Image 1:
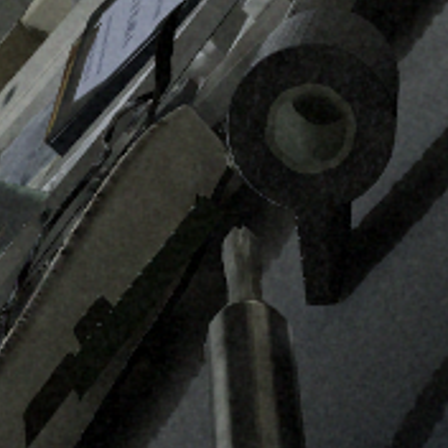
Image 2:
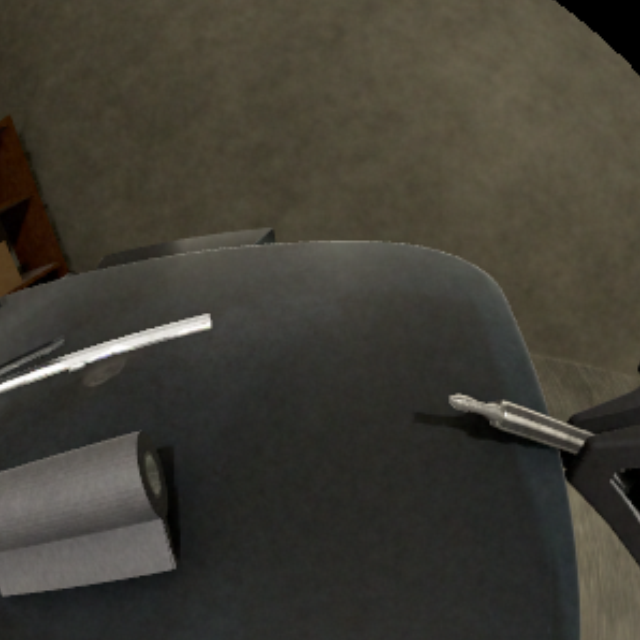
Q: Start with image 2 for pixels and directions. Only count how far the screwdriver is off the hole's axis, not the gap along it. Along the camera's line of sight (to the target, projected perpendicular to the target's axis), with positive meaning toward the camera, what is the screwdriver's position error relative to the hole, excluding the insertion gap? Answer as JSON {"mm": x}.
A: {"mm": 3.0}
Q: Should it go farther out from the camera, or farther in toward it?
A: Farther out from the camera, 3.0 mm.
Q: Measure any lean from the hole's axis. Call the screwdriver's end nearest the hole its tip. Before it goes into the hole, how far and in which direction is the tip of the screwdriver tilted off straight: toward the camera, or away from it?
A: 5° toward the camera
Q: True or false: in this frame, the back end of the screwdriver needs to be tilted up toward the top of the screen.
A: True
